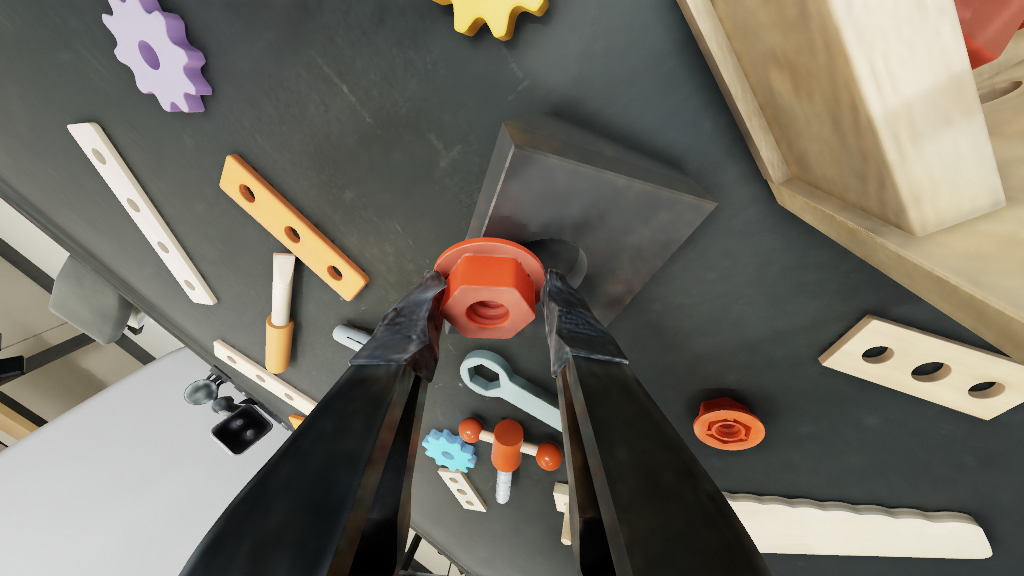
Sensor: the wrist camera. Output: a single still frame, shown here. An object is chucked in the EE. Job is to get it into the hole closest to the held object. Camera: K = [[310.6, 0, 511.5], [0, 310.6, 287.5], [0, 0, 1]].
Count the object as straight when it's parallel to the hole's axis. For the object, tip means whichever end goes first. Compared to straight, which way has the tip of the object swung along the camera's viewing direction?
Away from the camera
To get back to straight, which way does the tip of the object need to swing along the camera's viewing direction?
Toward the camera
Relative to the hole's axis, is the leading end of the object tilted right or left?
Right
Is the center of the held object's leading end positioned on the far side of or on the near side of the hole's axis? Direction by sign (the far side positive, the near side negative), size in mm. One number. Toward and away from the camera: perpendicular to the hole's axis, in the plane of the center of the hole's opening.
-17.5
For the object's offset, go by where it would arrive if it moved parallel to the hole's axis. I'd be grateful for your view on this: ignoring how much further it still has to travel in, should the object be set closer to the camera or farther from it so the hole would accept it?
farther
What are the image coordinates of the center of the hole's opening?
(538, 278)
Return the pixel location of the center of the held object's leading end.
(490, 279)
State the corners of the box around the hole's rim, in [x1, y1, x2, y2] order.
[488, 238, 587, 310]
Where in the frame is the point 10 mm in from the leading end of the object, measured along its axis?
(488, 305)
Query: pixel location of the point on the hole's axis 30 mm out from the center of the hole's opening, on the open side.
(564, 348)
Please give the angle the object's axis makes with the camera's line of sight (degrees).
47°
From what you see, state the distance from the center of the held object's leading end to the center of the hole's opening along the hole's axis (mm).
9.7 mm
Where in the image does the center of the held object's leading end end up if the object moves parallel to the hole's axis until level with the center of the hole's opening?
(485, 258)
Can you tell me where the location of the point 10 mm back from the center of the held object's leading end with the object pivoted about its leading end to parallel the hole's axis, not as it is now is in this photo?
(495, 304)
